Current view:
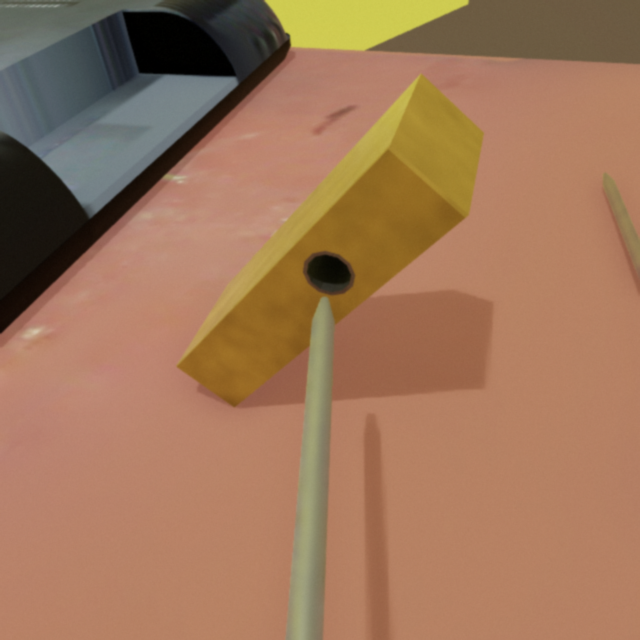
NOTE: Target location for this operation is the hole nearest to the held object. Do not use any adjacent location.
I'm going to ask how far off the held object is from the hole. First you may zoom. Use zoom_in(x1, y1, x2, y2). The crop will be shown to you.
zoom_in(240, 210, 420, 390)
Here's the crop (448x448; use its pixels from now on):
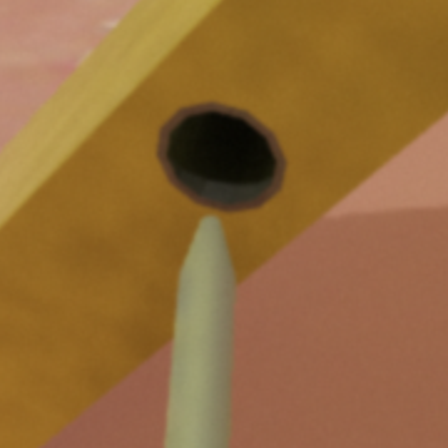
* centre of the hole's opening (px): (220, 158)
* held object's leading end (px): (210, 223)
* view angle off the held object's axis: 36 degrees
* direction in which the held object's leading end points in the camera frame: [0.04, -0.61, 0.79]
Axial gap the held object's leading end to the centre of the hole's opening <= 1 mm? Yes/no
no
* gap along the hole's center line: 9.1 mm
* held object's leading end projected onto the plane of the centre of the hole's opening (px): (240, 155)
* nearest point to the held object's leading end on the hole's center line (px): (190, 227)
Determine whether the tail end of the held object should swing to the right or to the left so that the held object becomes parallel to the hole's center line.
left
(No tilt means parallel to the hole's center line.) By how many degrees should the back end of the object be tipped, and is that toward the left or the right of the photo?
11°, toward the left.
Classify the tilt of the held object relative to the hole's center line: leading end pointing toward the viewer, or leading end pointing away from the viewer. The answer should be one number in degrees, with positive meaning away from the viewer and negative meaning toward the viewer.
7
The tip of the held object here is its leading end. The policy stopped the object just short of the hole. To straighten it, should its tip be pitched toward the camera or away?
Its tip should be pitched toward the camera.
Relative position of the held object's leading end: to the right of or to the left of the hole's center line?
right
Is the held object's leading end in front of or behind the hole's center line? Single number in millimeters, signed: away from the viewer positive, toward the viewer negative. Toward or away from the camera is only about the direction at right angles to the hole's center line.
-1.2
